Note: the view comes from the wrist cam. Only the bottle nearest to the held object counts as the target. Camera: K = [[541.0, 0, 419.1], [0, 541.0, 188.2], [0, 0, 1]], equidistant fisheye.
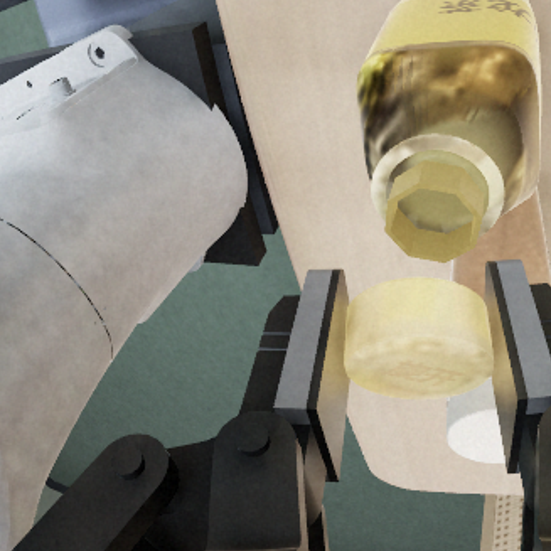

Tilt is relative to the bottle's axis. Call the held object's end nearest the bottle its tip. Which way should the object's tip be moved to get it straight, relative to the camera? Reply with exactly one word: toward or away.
away
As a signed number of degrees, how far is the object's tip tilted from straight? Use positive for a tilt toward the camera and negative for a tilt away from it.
+10°
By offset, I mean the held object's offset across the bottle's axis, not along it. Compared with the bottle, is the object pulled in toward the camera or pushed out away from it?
Pushed out
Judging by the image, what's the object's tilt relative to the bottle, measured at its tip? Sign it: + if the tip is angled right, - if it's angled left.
-10°
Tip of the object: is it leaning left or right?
Left.
